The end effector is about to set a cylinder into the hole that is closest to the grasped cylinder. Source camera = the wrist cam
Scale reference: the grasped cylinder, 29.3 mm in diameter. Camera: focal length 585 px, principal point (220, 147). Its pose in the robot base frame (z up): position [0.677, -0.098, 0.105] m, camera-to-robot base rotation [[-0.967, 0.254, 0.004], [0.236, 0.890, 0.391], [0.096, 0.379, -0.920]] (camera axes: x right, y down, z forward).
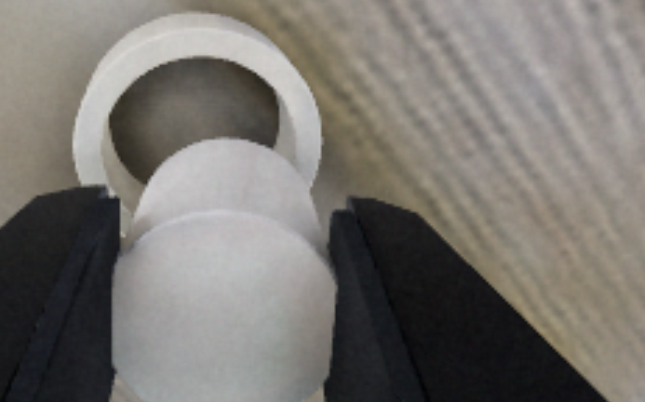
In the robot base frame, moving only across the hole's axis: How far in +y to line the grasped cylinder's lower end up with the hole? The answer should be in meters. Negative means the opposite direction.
-0.0113

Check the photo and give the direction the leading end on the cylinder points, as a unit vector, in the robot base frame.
[-0.09, 0.14, -0.99]

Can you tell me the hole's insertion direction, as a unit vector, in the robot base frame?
[0.00, 0.00, -1.00]

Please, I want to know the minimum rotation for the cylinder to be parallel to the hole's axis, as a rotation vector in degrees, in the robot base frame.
[-8, -5, 0]

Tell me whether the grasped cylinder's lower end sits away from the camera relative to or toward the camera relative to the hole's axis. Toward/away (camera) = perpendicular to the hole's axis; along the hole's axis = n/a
Away

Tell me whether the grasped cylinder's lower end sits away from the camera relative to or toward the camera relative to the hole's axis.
Away

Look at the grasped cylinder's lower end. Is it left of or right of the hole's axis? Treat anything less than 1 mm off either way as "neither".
Right

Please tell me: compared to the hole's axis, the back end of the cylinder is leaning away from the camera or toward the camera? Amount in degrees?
Toward, 7°
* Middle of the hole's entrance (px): (200, 153)
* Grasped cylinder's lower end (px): (226, 222)
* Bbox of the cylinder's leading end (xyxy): [140, 137, 314, 299]
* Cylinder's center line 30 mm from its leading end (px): (222, 322)
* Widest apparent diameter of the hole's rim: 197 px
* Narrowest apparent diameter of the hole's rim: 179 px
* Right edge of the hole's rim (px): (296, 134)
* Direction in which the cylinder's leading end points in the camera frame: [0.03, -0.28, 0.96]
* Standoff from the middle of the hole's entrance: 0.0048 m
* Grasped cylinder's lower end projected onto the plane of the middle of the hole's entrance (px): (223, 208)
